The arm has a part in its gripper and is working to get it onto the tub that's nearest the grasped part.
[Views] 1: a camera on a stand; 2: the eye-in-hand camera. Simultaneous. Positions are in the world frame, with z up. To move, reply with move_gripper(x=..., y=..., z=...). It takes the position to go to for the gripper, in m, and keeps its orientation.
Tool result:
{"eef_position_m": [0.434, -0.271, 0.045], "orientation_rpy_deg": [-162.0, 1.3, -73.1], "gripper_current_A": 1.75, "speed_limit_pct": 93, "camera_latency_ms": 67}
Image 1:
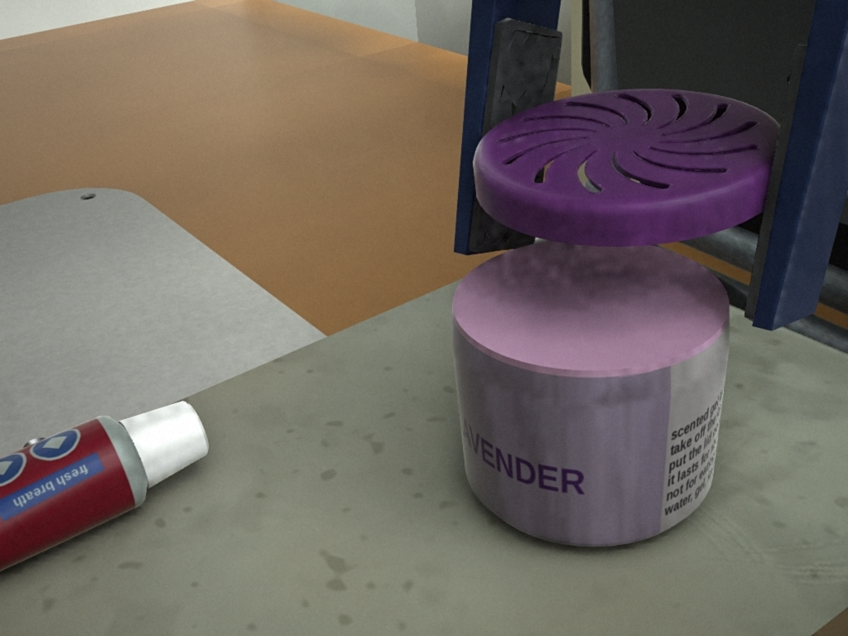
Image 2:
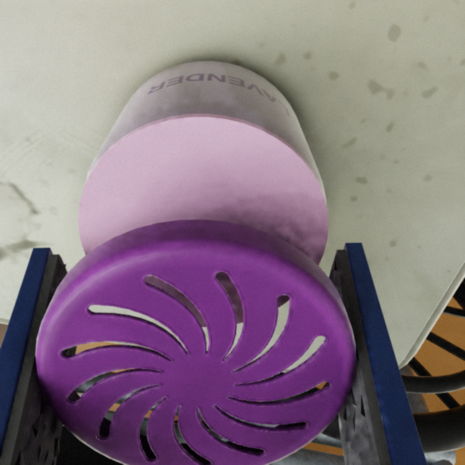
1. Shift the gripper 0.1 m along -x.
move_gripper(x=0.334, y=-0.271, z=0.045)

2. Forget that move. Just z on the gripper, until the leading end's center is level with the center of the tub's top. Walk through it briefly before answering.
Now at [0.434, -0.271, 0.045]
Move by [0.000, 0.000, -0.022]
x: 0.434 + 0.000 = 0.434
y: -0.271 + 0.000 = -0.271
z: 0.045 - 0.022 = 0.023
So: move_gripper(x=0.434, y=-0.271, z=0.023)
